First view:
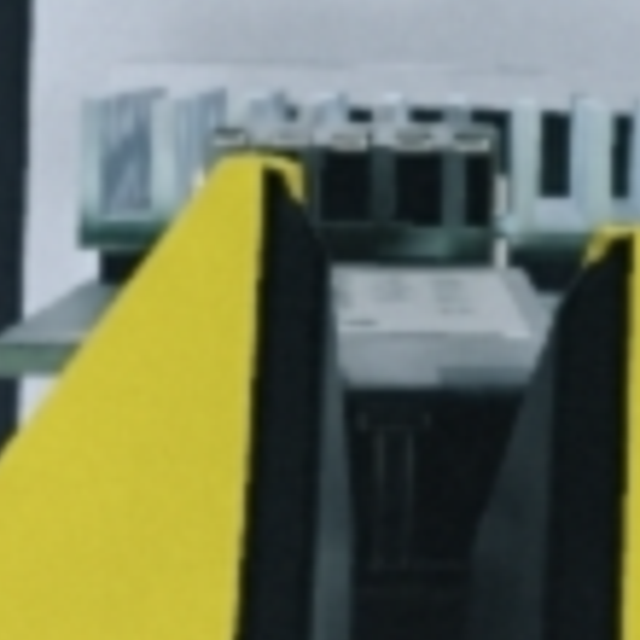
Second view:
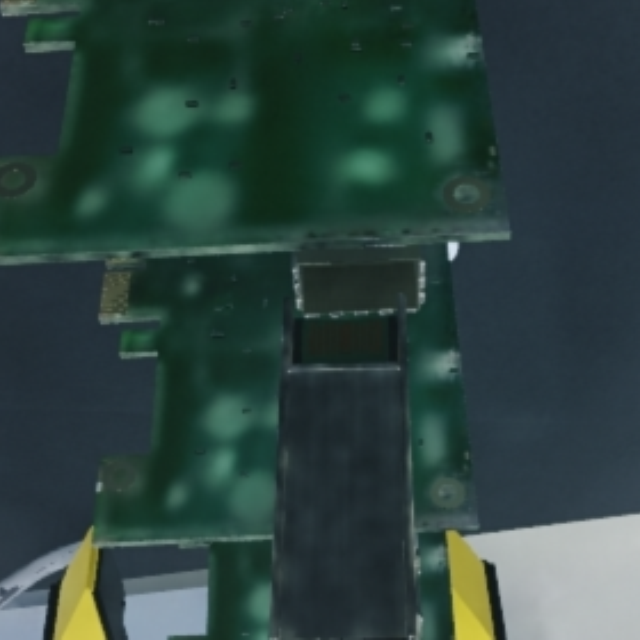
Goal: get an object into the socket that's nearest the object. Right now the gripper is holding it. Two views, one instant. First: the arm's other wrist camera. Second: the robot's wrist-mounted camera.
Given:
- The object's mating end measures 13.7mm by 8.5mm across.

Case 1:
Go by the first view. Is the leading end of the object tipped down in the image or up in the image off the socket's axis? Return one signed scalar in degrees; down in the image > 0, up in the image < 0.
-1
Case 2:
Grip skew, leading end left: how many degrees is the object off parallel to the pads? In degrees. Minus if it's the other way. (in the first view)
-1
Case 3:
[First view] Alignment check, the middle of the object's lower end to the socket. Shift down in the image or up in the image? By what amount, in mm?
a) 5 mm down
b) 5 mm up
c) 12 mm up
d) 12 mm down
b
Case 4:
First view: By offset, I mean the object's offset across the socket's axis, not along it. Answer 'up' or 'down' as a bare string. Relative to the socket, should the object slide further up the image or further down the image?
up
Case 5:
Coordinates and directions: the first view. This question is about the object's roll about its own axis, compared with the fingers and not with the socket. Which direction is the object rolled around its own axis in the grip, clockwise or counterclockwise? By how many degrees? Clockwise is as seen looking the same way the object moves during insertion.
counterclockwise, 5°
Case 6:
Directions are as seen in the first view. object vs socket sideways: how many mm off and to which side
2 mm, right
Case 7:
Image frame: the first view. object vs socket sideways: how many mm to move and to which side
2 mm, left
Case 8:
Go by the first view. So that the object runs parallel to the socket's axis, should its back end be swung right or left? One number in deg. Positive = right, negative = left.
-2
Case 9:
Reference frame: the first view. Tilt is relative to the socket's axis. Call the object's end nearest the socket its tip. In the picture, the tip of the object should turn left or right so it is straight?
right
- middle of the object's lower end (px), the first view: (377,354)
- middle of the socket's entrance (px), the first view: (348,249)
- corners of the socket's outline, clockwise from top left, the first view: (206,146), (494,152), (490,352), (202,346)
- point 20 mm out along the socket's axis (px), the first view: (333,273)
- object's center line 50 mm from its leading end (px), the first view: (390,486)
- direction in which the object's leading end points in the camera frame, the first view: [-0.03, 0.01, 1.00]
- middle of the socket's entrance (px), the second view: (359,287)
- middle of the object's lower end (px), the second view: (346,311)
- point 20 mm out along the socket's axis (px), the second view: (367,434)
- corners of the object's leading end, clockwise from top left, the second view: (282,290), (406,287), (407,332), (288,335)
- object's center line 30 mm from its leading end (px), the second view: (345,560)
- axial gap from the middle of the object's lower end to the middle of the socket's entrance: 7 mm
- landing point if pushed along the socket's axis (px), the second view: (344,264)
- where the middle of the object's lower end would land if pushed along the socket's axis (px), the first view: (380,343)
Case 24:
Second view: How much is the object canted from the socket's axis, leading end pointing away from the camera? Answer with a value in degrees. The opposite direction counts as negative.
1
